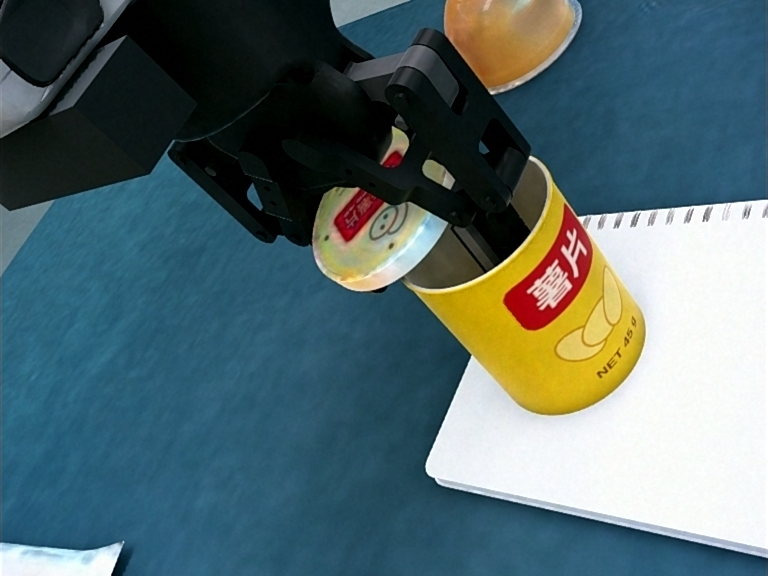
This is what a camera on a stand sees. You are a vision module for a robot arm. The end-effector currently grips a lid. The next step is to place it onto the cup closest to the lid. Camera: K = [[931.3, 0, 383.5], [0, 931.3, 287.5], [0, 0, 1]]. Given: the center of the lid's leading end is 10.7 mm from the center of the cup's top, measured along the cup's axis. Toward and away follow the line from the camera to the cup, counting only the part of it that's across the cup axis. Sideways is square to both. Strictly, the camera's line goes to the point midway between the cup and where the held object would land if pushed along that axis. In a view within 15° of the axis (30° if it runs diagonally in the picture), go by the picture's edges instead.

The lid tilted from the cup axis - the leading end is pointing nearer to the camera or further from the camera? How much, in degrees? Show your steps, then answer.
Leading end at [391, 207]
10 mm back along its center line: [373, 195]
If it were straight, that would be at [377, 190]
The difference has a component of 0.9 px nearer to the camera
At about 1.34 px/mm, that's 0.9 / 1.34 = 0.7 mm
Its top leans asin(0.7 / 10) = 4° that way, so its leading end points further from the camera
Answer: Further, 4°
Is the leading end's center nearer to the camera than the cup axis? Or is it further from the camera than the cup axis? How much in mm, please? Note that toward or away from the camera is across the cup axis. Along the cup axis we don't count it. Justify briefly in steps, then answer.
Leading end at [391, 207], cup at [469, 219]
Gap along the axis ≈ 10.7 mm
Pushed straight on, it lands at [406, 225]
Its miss has a component of 35.3 px further from the camera
Scale that way ≈ 1.47 px/mm
Offset = 35.3 / 1.47 = 24.0 mm
Answer: Further, 24.0 mm
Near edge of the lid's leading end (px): [428, 252]
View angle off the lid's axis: 56°
